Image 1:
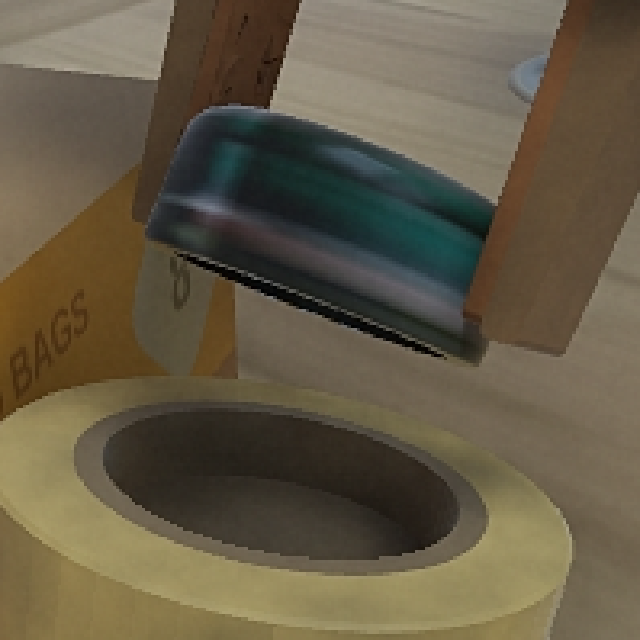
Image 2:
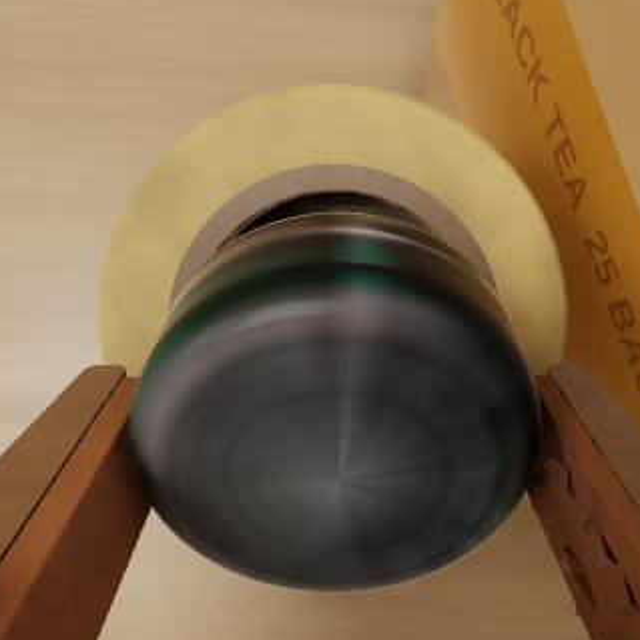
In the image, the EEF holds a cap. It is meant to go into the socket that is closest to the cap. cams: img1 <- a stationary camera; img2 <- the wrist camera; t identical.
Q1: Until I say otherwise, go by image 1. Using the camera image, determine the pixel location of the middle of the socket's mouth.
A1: (282, 475)
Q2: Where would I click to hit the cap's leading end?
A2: (310, 306)
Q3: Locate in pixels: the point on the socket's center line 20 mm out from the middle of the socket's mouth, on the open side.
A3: (310, 316)
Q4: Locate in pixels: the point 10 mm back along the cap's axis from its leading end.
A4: (342, 223)
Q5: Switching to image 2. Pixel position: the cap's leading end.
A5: (340, 380)
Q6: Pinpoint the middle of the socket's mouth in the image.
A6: (336, 340)
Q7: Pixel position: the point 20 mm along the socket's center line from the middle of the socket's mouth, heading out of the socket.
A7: (335, 374)
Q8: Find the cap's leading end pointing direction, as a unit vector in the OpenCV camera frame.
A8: [-0.04, -0.57, 0.82]
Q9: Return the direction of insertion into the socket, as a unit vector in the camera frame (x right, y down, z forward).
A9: [-0.04, -0.26, 0.96]
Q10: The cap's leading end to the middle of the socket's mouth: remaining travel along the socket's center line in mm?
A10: 21.0 mm
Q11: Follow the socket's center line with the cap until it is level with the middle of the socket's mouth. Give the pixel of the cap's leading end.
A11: (340, 343)
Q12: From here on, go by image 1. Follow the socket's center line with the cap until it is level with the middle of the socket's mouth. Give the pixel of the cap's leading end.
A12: (280, 472)
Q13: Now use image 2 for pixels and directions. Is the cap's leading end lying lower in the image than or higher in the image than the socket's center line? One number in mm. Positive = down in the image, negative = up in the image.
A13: 0.5
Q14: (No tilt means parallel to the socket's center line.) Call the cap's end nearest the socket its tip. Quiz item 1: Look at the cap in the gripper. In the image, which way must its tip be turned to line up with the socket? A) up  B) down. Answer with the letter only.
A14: B
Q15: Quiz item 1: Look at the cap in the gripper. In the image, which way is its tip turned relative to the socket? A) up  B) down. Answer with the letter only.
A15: A
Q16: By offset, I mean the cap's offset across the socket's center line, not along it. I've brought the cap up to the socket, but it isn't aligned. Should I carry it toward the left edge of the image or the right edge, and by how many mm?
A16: The left edge, 0.6 mm
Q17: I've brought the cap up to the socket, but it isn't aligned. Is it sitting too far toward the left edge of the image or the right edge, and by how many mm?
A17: The right edge, 0.6 mm
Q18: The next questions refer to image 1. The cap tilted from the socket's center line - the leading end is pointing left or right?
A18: Left
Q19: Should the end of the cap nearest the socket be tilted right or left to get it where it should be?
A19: right
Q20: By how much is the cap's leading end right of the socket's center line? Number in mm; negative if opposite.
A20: -0.2
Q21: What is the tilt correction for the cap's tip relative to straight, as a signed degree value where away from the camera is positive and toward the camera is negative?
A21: +17°
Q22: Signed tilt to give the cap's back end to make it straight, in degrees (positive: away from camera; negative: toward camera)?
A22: -17°
